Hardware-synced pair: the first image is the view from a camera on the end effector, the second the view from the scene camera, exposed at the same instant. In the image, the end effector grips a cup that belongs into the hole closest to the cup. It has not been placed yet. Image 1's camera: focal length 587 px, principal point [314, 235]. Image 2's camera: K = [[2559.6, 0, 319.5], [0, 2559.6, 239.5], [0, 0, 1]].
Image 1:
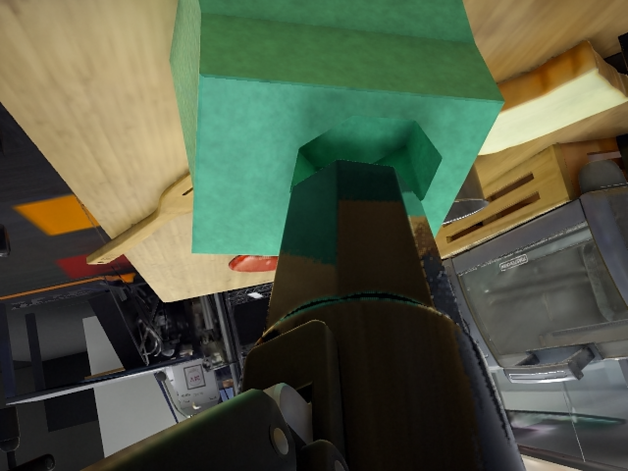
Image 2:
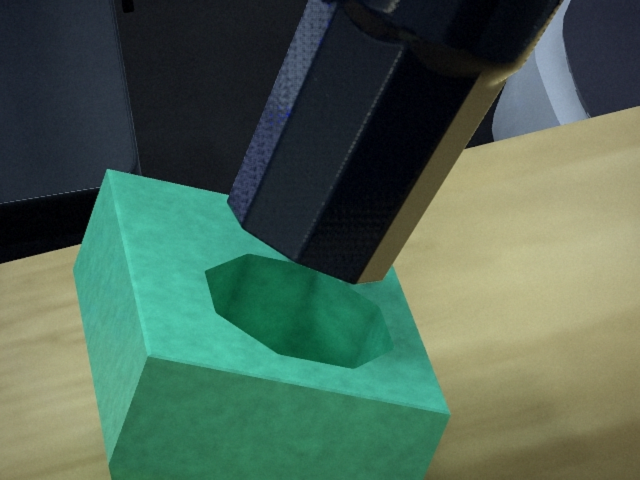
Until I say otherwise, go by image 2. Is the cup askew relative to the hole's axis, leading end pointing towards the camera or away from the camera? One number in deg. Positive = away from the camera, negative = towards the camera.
-11.4
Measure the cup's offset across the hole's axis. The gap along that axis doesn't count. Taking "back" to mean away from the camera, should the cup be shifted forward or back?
forward
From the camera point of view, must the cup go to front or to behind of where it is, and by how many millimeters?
To front, 5.7 mm
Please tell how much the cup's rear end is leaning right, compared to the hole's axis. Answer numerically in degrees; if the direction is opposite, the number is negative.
5.8
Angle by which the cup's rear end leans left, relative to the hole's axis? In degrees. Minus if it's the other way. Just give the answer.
-5.8
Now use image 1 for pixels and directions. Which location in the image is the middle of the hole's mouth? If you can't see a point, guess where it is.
[365, 175]
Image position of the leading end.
[352, 216]
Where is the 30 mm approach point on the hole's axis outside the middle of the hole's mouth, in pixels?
[378, 230]
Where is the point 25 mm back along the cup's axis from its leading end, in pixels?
[355, 258]
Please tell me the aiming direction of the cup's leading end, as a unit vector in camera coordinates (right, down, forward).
[0.01, -0.63, 0.78]
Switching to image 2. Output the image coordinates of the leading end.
[303, 242]
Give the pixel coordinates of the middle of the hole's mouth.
[299, 309]
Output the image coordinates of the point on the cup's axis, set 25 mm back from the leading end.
[339, 173]
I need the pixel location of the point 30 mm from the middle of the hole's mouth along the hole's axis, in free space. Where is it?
[330, 229]
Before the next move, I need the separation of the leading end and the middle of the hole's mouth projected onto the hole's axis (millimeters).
19.6
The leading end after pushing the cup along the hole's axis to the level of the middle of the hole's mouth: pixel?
[283, 294]
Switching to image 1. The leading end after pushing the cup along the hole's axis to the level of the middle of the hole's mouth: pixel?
[345, 181]
